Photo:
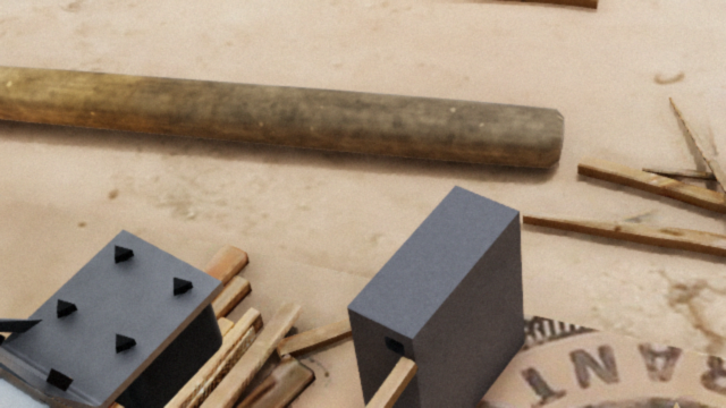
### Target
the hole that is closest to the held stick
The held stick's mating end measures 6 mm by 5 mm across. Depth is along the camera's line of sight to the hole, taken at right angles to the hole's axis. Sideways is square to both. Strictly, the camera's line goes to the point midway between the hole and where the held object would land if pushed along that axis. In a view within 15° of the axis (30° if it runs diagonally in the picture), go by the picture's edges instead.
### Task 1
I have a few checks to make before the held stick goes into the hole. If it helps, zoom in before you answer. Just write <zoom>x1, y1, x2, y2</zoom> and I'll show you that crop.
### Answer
<zoom>330, 278, 460, 408</zoom>
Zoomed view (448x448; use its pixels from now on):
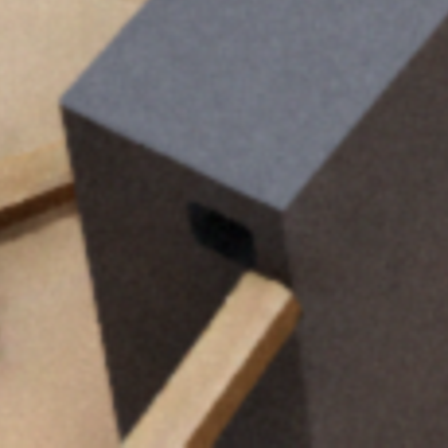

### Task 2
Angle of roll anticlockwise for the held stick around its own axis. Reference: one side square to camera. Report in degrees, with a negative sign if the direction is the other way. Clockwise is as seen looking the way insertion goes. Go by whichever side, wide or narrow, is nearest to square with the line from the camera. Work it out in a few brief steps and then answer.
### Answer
Across its leading end, its midline runs from (251, 282) to (298, 303)
Square to the camera, that would run from (250, 275) to (299, 310)
So it's rolled about 35° anticlockwise
Answer: 35

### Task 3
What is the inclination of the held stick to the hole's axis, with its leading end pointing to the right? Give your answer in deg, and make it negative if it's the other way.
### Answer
-5

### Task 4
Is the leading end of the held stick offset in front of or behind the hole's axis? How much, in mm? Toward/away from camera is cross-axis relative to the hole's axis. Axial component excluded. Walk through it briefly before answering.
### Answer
Leading end at (274, 293), hole at (222, 235)
Gap along the axis ≈ 2.3 mm
Pushed straight in, it lands at (290, 273)
Its miss has a component of 14.5 px toward the viewer
Scale that way ≈ 5.89 px/mm
Offset = 14.5 / 5.89 = 2.5 mm
Answer: 2.5 mm in front

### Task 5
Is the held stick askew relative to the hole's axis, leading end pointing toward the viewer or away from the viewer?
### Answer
Toward
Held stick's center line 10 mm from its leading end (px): (206, 390)
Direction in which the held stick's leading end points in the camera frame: [0.56, -0.74, 0.37]
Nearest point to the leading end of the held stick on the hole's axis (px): (206, 253)
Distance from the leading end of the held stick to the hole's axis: 6.8 mm
